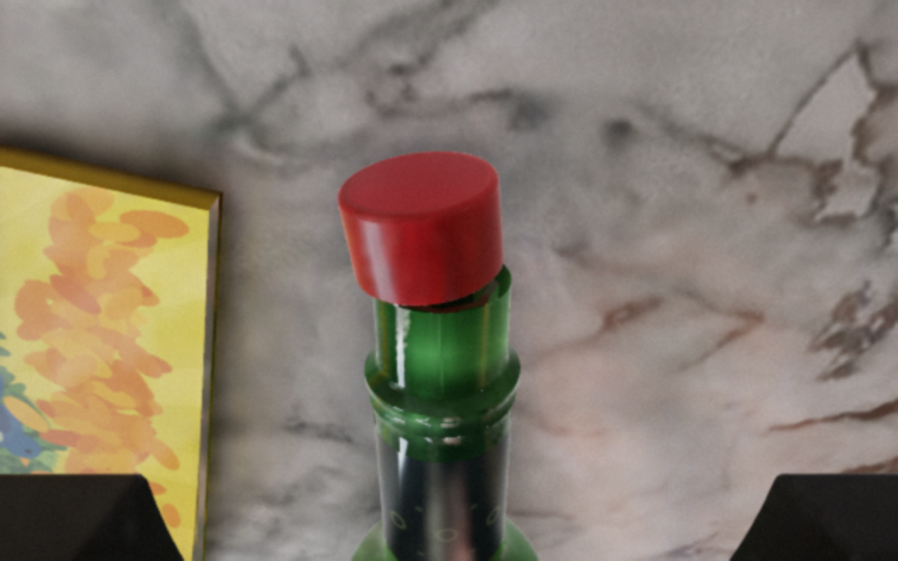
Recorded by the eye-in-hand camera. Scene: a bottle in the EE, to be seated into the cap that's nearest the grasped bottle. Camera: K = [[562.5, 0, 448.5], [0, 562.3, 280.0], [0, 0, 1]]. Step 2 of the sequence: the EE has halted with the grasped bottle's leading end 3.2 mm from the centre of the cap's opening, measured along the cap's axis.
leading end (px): [441, 276]
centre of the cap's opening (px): [429, 261]
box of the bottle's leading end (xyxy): [371, 246, 511, 313]
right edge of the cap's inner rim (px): [500, 251]
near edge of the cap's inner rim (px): [434, 303]
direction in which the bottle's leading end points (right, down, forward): [0.00, -0.88, -0.48]
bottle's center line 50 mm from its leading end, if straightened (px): [469, 476]
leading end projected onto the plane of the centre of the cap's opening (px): [439, 259]

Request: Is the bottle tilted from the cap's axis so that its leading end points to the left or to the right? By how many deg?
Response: right, 6°

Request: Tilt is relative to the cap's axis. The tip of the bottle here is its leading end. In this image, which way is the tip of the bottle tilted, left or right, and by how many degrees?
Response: Right, 6 degrees

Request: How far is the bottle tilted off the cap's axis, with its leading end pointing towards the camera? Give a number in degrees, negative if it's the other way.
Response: -4

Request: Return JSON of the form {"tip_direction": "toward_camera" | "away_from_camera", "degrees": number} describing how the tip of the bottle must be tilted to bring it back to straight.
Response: {"tip_direction": "toward_camera", "degrees": 4}

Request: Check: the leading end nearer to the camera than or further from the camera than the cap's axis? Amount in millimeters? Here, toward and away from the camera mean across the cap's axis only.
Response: further, 0.2 mm
